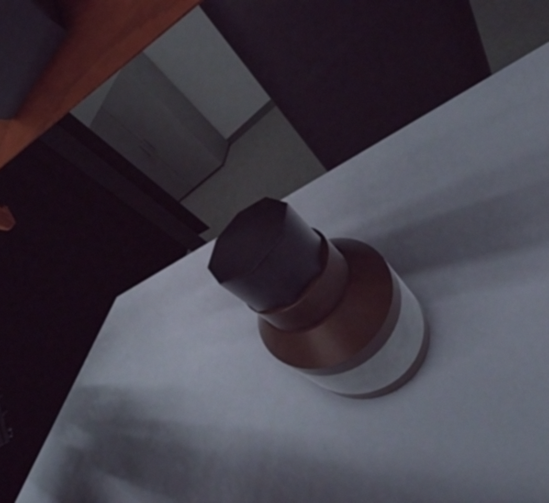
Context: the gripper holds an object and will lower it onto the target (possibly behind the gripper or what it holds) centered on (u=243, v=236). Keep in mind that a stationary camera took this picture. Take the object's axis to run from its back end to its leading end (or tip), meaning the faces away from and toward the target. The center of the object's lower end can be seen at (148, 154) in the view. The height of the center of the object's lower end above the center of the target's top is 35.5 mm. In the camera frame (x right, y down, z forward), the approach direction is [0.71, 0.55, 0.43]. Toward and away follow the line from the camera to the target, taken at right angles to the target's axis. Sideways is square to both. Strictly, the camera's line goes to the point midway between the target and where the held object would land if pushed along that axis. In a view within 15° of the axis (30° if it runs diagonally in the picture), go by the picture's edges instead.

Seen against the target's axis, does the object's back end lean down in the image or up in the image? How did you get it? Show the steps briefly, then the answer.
Leading end at (148, 154)
20 mm back along its center line: (74, 68)
If it were straight, that would be at (66, 83)
The difference has a component of 16.2 px up in the image
At about 5.25 px/mm, that's 16.2 / 5.25 = 3.1 mm
Its back end leans asin(3.1 / 20) = 9° that way, so its leading end points down in the image
Answer: up
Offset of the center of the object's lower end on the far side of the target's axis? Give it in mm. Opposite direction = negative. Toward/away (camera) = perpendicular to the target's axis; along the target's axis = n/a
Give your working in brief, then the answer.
Leading end at (148, 154), target at (243, 236)
Gap along the axis ≈ 35.5 mm
Pushed straight on, it lands at (248, 241)
Its miss has a component of 6.0 px towards the camera
Scale that way ≈ 1.64 px/mm
Offset = 6.0 / 1.64 = 3.7 mm
Answer: -3.7
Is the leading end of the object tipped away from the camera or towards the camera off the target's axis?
away
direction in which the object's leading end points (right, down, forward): [0.52, 0.56, 0.65]
